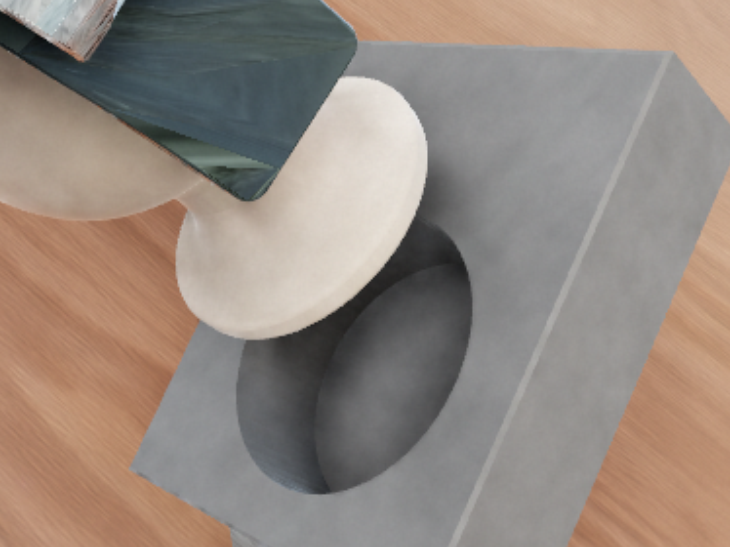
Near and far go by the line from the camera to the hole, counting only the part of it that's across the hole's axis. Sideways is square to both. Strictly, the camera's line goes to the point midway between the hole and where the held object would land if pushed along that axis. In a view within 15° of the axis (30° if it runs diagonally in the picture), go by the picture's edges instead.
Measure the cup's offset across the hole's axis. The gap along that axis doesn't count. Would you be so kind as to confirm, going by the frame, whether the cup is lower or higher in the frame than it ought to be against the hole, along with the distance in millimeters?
Higher, 13 mm
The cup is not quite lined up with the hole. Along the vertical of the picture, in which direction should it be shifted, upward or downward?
Downward
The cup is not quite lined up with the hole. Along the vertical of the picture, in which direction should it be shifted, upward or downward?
Downward
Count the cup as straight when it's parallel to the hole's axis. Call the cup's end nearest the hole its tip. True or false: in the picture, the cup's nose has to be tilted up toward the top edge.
True
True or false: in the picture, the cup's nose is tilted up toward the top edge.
False
